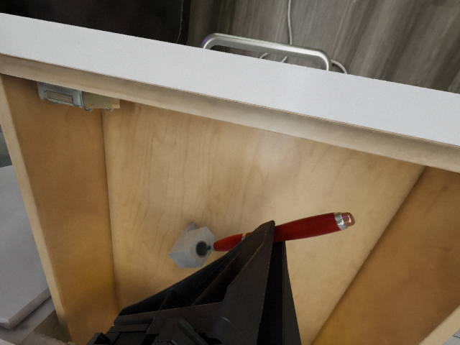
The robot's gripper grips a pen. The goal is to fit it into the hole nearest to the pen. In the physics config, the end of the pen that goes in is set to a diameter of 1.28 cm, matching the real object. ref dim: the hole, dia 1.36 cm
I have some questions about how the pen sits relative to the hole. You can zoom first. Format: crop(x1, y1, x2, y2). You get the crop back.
crop(150, 190, 250, 290)
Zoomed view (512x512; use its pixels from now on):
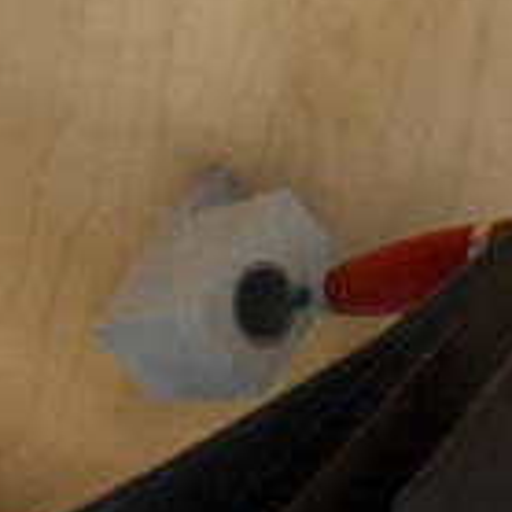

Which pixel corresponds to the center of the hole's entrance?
(264, 303)

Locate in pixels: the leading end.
(294, 299)

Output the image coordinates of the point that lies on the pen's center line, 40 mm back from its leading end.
(436, 270)

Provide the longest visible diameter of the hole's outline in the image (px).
72 px

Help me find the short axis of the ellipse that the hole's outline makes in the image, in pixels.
54 px

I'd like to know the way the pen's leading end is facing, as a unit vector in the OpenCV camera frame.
[-0.71, 0.38, 0.59]

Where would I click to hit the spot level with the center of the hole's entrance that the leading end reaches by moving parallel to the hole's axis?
(282, 300)

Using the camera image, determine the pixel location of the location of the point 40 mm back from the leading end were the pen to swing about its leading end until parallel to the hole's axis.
(436, 277)

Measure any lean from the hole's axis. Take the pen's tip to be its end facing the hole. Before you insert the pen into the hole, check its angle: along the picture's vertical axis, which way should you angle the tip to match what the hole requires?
Up

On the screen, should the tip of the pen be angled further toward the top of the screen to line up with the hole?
Yes

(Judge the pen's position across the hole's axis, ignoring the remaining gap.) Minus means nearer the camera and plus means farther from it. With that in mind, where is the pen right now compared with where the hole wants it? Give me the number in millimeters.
+4.4 mm
